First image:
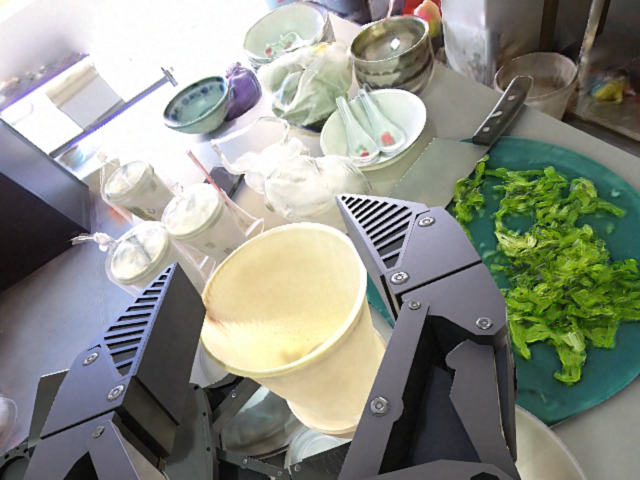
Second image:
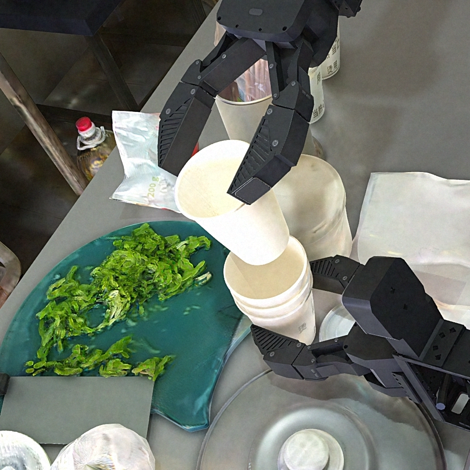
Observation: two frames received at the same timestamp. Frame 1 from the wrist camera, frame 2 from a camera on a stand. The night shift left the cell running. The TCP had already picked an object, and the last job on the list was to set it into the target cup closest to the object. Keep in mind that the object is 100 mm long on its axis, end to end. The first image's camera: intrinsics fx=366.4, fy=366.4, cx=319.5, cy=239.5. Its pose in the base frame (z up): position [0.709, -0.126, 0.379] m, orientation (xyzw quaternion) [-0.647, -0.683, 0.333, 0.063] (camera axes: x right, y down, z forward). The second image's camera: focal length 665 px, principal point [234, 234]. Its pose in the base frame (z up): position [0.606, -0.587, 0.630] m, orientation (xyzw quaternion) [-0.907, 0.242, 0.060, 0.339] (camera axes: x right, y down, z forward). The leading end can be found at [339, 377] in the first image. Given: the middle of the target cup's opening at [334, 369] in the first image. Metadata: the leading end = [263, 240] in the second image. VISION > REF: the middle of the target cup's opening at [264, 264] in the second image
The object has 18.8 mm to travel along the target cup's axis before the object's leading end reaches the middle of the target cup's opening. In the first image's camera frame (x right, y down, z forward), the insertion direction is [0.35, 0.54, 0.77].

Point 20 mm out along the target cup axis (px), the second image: [259, 252]
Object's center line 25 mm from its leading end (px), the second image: [252, 226]
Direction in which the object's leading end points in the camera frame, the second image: [0.41, 0.51, 0.76]
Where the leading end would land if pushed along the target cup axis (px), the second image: [267, 252]
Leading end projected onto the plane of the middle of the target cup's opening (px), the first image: [347, 384]
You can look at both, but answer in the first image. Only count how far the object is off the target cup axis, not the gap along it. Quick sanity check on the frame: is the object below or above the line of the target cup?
Below
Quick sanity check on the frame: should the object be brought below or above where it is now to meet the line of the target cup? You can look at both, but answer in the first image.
Above
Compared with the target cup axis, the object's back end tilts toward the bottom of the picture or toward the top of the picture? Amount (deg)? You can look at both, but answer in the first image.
8.5 degrees up
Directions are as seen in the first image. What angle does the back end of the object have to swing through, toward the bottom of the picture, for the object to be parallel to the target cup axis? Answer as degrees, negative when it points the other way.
8.5
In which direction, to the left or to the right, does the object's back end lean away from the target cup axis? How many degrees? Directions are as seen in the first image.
1.9 degrees right
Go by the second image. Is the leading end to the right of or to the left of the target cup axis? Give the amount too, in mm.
7.5 mm right
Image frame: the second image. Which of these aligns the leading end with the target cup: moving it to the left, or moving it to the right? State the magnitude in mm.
7.5 mm left
